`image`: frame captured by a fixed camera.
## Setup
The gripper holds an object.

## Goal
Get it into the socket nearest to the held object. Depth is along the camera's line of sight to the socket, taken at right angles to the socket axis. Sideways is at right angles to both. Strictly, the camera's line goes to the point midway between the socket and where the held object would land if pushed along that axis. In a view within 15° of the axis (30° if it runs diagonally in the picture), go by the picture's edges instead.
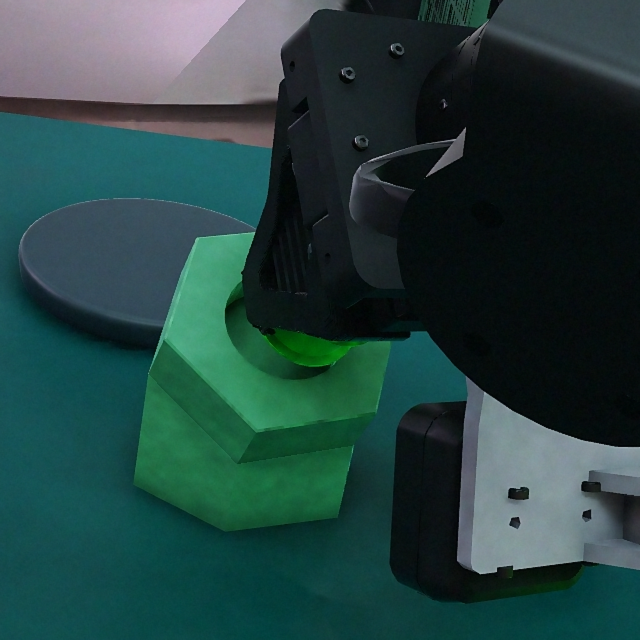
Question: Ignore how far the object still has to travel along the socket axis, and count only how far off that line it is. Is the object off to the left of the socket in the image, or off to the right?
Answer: It's off to the right.
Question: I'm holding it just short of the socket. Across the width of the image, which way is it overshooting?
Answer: To the right.
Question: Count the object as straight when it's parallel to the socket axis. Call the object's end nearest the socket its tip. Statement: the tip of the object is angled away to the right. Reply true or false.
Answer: false
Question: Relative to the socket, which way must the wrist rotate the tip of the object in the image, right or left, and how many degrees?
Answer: Right, 15 degrees
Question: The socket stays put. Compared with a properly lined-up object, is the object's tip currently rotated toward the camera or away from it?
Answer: The tip is rotated 2° away from the camera.
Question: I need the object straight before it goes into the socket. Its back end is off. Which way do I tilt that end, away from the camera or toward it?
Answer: Away from the camera.
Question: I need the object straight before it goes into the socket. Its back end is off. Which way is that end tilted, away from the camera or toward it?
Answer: Toward the camera.
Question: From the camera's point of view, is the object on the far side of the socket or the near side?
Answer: The far side
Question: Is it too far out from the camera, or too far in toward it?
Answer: Too far out from the camera, 2 mm.
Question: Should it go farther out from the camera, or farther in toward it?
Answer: Farther in toward the camera, 2 mm.
